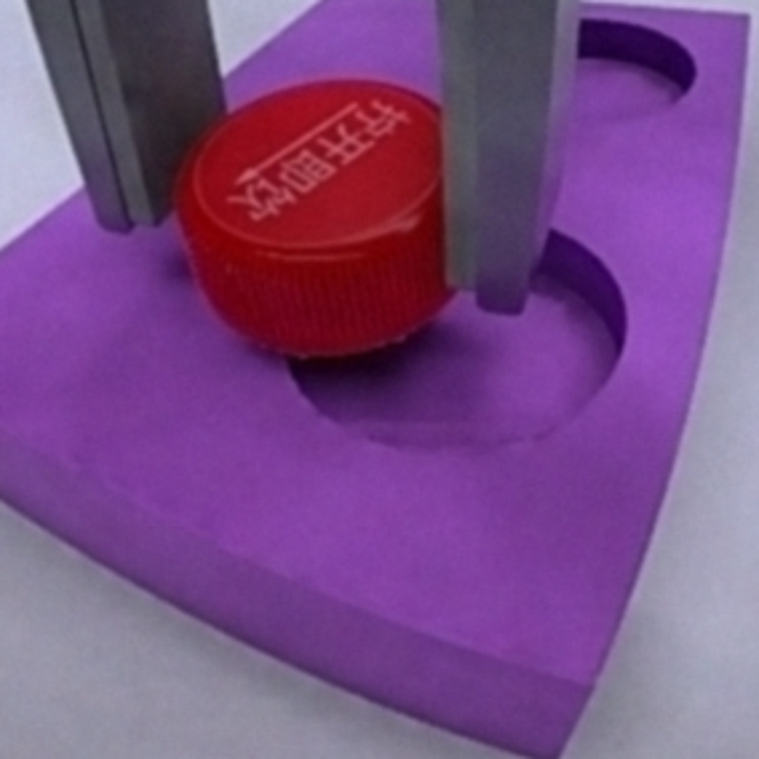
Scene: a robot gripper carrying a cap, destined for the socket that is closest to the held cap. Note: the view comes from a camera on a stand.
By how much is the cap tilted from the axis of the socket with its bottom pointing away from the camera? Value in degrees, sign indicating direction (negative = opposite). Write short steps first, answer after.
Bottom at (336, 247)
10 mm back along its center line: (323, 175)
If it were straight, that would be at (325, 168)
The difference has a component of 6.1 px toward the camera
At about 5.54 px/mm, that's 6.1 / 5.54 = 1.1 mm
Its back end leans asin(1.1 / 10) = 6° that way, so its bottom points away from the camera
Final answer: 6
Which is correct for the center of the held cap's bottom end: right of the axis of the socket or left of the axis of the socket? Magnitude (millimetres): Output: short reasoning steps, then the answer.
Bottom at (336, 247), socket at (454, 315)
Gap along the axis ≈ 5.1 mm
Pushed straight in, it lands at (340, 283)
Its miss has a component of 111.1 px left
Scale that way ≈ 9.52 px/mm
Offset = 111.1 / 9.52 = 11.7 mm
Final answer: 11.7 mm left
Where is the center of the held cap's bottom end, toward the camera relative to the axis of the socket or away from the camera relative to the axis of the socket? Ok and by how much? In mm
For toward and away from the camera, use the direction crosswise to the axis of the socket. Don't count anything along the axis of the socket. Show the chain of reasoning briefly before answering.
Bottom at (336, 247), socket at (454, 315)
Gap along the axis ≈ 5.1 mm
Pushed straight in, it lands at (340, 283)
Its miss has a component of 43.2 px away from the camera
Scale that way ≈ 6.29 px/mm
Offset = 43.2 / 6.29 = 6.9 mm
Final answer: 6.9 mm away
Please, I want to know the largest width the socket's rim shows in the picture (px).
346
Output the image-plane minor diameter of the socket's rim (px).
238
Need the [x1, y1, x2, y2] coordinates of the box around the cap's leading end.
[198, 158, 478, 358]
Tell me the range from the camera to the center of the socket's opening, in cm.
8.7 cm
